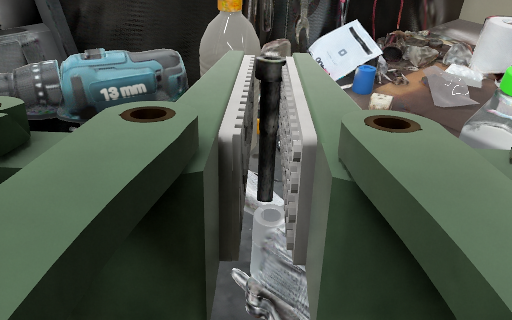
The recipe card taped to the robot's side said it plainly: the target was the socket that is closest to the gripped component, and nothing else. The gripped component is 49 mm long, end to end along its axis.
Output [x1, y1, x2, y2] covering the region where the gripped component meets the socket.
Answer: [200, 110, 330, 240]
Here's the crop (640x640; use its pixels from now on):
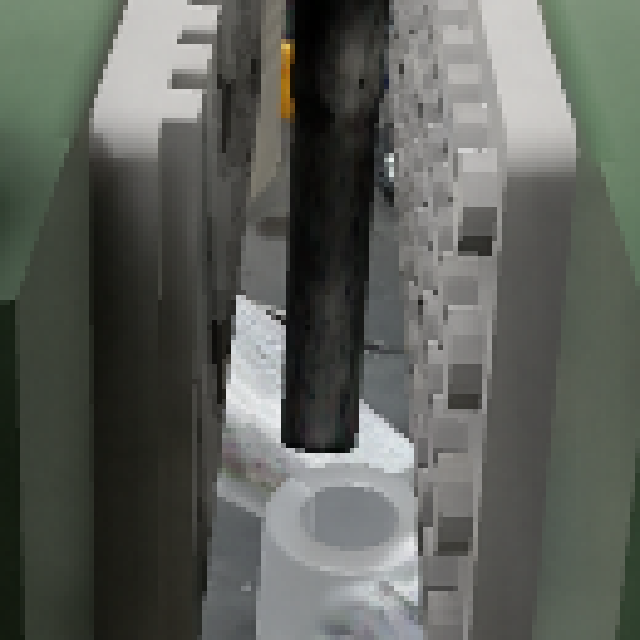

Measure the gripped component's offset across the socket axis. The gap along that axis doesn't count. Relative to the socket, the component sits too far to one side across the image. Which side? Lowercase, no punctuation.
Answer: left

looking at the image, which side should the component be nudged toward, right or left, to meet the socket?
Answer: right

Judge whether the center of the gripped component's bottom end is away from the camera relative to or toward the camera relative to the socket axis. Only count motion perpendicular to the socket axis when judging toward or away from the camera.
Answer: away

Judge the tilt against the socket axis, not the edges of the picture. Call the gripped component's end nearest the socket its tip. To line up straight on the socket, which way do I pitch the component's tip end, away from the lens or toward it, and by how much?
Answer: Away from the lens, 4°

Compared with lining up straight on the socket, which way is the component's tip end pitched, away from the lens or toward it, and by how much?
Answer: Toward the lens, 4°
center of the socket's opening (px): (349, 515)
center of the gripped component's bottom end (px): (318, 446)
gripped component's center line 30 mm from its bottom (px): (338, 50)
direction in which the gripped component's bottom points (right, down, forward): [-0.03, 0.86, 0.51]
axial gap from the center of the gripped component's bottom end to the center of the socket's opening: 3.6 mm
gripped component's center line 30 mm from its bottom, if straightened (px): (344, 65)
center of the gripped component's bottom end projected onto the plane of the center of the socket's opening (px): (315, 486)
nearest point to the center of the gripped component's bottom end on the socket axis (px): (352, 475)
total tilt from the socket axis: 4 degrees
